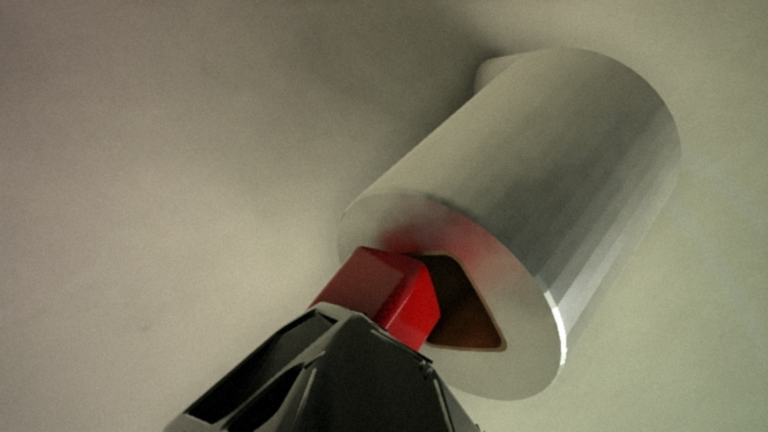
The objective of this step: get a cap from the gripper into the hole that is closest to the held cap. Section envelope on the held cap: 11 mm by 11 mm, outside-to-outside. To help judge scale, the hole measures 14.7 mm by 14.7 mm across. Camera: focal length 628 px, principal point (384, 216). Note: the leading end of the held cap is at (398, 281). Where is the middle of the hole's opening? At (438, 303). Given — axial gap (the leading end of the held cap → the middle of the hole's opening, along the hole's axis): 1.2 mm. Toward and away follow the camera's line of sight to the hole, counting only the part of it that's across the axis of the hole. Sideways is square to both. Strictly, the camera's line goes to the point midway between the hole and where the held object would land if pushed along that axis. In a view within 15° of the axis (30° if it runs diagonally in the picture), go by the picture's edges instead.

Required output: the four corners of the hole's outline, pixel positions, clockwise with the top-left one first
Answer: (373, 259), (454, 252), (508, 350), (424, 345)
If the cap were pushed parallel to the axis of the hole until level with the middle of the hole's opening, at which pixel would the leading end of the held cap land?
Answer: (404, 275)
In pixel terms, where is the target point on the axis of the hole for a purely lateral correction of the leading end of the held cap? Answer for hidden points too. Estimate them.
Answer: (432, 309)
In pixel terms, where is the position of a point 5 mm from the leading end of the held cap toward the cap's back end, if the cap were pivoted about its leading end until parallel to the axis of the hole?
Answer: (375, 306)
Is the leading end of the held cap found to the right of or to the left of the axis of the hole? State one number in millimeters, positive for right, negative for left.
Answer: -6
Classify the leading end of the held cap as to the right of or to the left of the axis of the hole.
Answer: left
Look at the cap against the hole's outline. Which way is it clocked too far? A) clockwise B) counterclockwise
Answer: A
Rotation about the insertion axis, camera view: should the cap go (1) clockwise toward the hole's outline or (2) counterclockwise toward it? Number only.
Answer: 2
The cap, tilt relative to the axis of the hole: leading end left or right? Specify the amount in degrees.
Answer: left, 6°
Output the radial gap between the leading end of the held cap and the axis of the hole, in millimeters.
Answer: 6 mm
